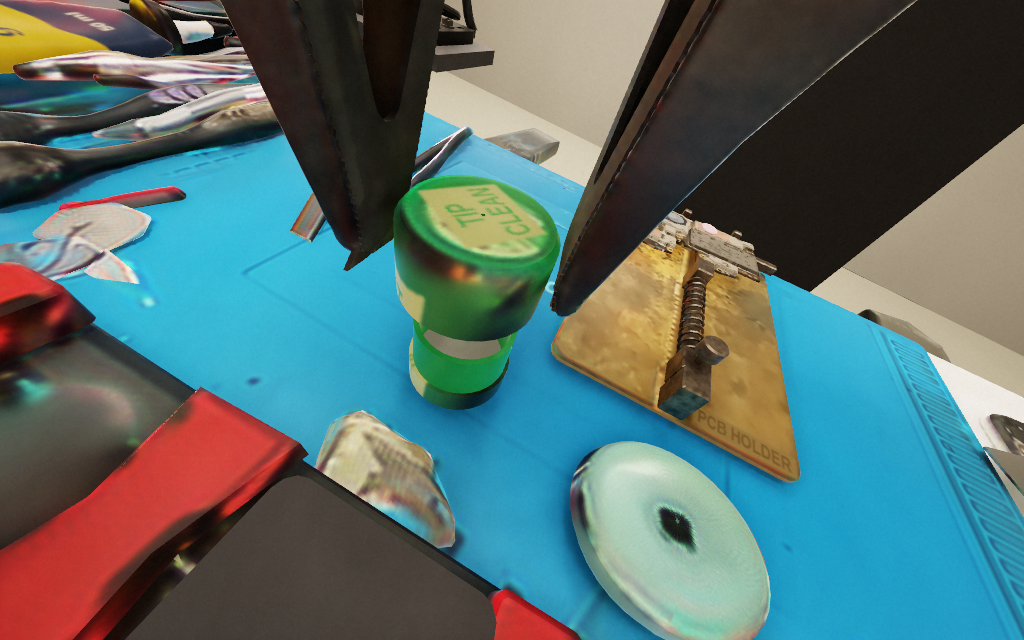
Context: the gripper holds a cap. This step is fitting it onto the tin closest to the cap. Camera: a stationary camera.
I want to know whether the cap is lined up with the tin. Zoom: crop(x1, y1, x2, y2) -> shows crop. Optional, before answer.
crop(360, 170, 670, 480)
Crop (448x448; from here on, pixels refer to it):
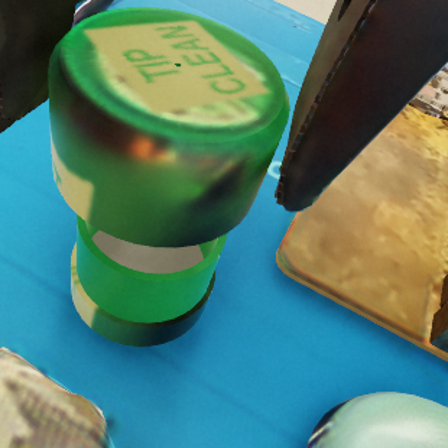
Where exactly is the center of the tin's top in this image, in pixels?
[154, 217]
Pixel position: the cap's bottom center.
[159, 164]
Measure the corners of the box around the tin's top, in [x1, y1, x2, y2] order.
[77, 165, 227, 281]
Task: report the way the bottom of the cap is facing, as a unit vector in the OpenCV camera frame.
[-0.23, 0.63, 0.75]
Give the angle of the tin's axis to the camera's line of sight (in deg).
41°
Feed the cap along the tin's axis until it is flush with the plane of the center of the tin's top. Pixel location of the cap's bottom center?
[147, 229]
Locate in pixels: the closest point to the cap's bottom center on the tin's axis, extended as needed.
[167, 152]
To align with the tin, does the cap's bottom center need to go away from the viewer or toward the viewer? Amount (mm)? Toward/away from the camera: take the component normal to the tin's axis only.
away, 3 mm
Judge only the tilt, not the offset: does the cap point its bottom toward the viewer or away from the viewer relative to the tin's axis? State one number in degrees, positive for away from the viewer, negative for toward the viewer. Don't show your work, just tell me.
1
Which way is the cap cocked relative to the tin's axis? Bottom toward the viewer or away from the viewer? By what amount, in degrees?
away, 1°
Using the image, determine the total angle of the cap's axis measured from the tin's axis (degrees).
1°
